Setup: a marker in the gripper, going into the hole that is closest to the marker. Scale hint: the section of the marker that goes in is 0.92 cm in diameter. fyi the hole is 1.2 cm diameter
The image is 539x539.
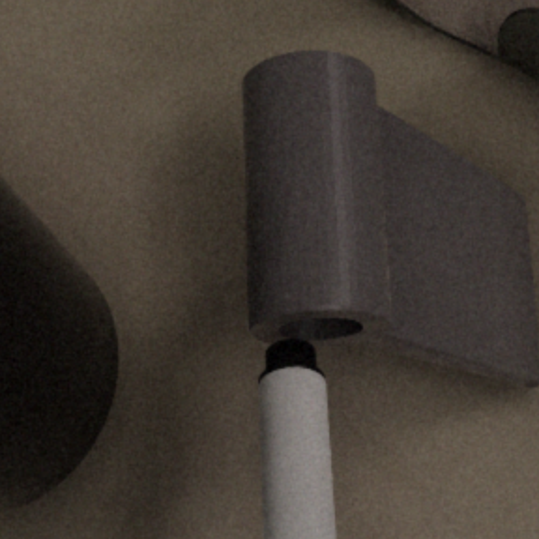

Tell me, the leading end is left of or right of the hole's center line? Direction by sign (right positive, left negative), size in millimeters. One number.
-4.3
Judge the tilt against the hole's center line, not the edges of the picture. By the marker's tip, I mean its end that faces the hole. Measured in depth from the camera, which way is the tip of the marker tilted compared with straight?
Away from the camera
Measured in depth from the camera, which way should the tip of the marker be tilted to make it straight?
Toward the camera
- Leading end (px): [290, 352]
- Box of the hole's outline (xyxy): [277, 317, 363, 340]
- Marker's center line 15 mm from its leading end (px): [295, 446]
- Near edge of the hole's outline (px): [320, 317]
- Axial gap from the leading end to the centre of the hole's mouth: 3.4 mm
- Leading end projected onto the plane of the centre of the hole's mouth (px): [289, 328]
